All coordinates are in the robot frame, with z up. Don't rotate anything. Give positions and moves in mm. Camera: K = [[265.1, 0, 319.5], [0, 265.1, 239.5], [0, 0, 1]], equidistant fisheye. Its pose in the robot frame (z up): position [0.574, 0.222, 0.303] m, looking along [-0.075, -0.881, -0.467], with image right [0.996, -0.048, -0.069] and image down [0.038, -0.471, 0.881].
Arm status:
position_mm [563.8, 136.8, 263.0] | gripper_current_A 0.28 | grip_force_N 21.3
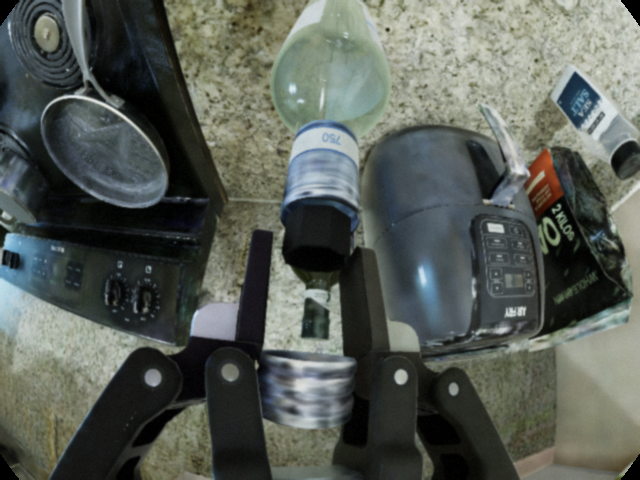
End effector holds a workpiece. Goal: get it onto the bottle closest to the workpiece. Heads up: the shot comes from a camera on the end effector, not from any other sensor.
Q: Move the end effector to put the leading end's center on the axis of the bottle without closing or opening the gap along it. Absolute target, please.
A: [564.0, 134.9, 263.0]

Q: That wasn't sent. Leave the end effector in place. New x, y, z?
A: [563.8, 136.8, 263.0]
